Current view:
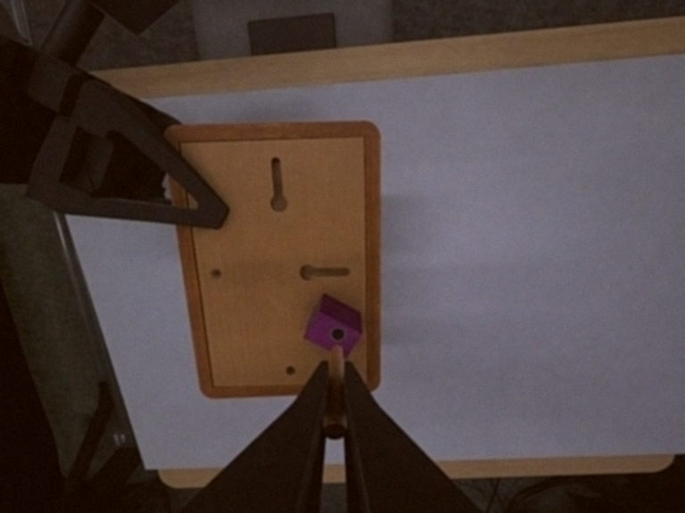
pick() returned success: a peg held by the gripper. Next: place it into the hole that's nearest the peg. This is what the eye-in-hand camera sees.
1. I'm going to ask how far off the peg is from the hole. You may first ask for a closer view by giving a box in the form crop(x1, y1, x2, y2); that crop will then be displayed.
crop(290, 310, 390, 410)
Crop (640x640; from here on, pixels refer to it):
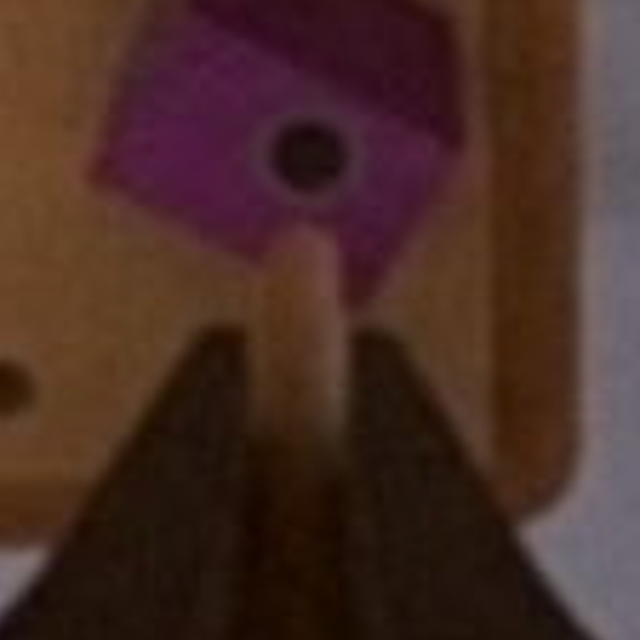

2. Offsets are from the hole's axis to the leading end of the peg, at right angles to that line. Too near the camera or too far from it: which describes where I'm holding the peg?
Too near the camera.

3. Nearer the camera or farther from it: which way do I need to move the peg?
Farther from it.

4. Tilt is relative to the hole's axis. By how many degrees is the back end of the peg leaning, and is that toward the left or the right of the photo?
2°, toward the right.

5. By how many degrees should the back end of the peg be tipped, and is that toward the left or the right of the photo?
2°, toward the left.

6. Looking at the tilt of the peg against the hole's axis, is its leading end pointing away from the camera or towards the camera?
Towards

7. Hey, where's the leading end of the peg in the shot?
x=301, y=254

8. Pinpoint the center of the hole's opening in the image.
x=309, y=156

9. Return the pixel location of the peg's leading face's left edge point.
x=266, y=252

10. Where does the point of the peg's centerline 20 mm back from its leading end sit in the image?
x=296, y=465

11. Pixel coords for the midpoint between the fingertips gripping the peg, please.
x=297, y=405

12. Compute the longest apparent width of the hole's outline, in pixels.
85

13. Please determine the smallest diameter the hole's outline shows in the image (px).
76

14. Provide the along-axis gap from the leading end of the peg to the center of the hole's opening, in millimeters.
17

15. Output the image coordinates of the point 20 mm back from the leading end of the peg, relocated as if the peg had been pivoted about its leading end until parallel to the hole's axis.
x=288, y=442

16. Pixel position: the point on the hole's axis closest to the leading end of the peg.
x=300, y=278

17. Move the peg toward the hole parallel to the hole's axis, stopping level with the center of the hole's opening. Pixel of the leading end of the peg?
x=310, y=134
